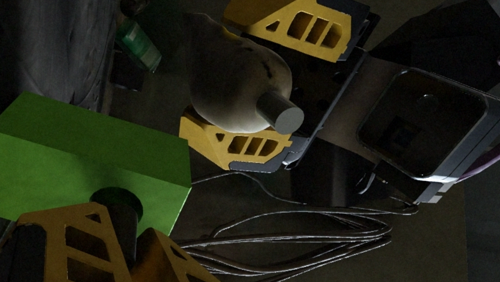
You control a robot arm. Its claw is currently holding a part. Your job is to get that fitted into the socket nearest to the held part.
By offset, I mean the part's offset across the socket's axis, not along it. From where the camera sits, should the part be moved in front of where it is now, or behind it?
behind

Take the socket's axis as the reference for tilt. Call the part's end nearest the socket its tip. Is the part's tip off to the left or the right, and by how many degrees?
The left, 6°

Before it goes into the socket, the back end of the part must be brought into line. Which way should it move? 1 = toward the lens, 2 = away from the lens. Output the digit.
1

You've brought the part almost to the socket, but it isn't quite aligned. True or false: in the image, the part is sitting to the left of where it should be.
False
